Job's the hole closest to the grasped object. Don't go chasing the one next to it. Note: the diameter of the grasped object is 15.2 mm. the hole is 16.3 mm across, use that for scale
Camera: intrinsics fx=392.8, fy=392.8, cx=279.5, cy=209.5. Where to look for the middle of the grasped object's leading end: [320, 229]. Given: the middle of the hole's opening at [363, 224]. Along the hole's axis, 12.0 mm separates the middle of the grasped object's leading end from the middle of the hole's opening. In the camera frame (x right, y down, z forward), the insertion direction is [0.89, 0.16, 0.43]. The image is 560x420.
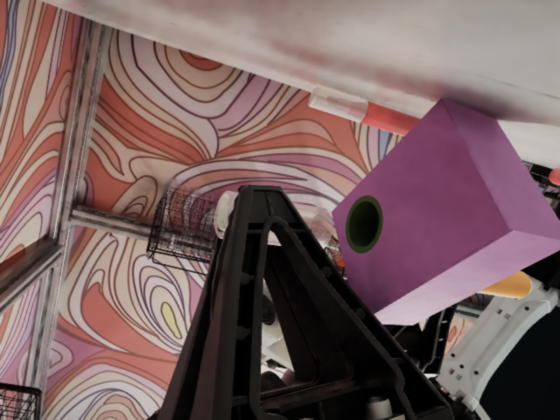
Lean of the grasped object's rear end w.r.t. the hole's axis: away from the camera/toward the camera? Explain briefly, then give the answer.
If it were straight, the grasped object would be seen about 58° from end-on
It's seen about 57° from end-on
Its rear end leans 58 - 57 = 1° toward the camera, so its leading end points away from the camera
Final answer: toward
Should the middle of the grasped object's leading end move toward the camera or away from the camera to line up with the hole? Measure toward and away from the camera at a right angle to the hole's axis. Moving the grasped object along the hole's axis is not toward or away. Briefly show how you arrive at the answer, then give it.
Leading end at [320, 229], hole at [363, 224]
Gap along the axis ≈ 12.0 mm
Pushed straight in, it lands at [348, 233]
Its miss has a component of 13.2 px away from the camera
Scale that way ≈ 1.7 px/mm
Offset = 13.2 / 1.7 = 7.8 mm
Final answer: toward
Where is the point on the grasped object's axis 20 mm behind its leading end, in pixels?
[269, 221]
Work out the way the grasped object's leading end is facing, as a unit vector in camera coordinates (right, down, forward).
[0.88, 0.15, 0.45]
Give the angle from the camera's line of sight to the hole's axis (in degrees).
53 degrees
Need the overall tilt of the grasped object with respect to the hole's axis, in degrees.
2 degrees
